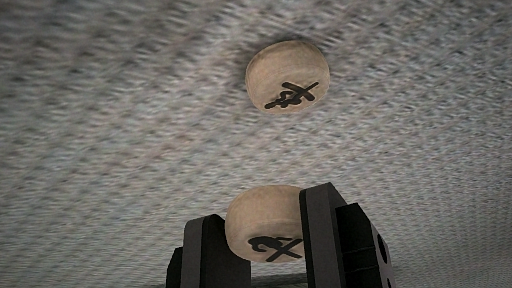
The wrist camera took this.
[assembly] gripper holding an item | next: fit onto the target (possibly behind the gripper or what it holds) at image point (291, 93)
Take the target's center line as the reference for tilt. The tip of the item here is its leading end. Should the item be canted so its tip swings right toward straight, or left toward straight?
Left
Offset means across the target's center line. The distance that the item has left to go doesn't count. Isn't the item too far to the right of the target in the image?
No
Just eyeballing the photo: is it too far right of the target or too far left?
It's too far left.
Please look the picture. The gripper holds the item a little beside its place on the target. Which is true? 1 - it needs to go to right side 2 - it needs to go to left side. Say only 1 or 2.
1
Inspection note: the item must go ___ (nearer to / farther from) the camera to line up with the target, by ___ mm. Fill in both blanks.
Farther from, 5.6 mm
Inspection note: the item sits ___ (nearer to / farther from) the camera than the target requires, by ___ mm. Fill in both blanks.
Nearer to, 5.6 mm
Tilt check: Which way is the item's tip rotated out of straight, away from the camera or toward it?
The tip is rotated 8° away from the camera.
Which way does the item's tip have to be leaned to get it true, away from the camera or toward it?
Toward
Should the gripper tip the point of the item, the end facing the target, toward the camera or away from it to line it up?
Toward the camera
